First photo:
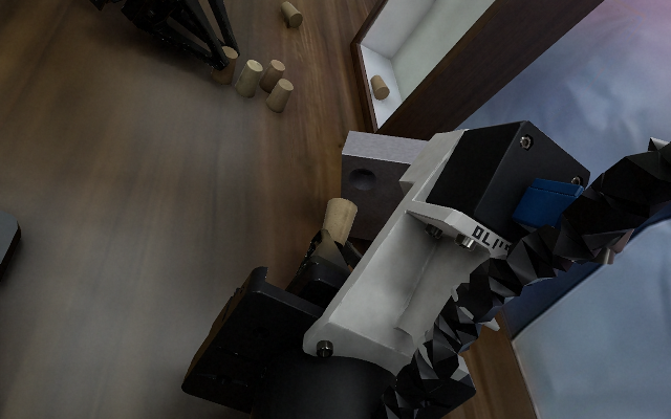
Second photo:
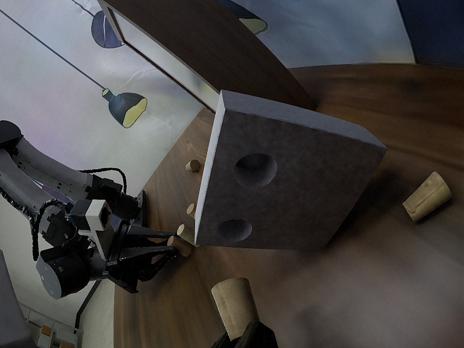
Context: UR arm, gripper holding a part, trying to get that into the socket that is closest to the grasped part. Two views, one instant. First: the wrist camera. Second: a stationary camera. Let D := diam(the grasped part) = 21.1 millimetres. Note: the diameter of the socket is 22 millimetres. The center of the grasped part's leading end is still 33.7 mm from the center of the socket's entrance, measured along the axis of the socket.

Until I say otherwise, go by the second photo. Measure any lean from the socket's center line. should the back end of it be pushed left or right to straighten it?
left
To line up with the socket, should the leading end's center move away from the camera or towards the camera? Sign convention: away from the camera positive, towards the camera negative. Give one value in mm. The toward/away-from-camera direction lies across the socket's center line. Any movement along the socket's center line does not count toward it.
-7
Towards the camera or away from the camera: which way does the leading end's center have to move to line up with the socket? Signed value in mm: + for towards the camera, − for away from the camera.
7
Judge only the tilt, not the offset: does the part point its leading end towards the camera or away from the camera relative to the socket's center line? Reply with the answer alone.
towards
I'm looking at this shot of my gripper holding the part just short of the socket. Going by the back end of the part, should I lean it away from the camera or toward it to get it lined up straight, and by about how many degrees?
Toward the camera, 5°
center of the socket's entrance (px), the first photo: [362, 179]
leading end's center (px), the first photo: [342, 206]
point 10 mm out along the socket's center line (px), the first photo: [360, 188]
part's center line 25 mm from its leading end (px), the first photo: [333, 237]
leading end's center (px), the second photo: [230, 286]
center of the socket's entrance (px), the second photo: [234, 231]
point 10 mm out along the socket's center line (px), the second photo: [235, 243]
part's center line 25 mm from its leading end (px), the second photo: [243, 327]
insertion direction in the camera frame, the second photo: [-0.09, -0.58, 0.81]
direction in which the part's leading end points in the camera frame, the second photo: [-0.28, -0.62, 0.73]
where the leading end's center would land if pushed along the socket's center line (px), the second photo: [225, 239]
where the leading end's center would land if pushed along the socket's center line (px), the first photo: [351, 174]
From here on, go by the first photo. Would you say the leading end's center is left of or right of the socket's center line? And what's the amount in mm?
left, 9 mm
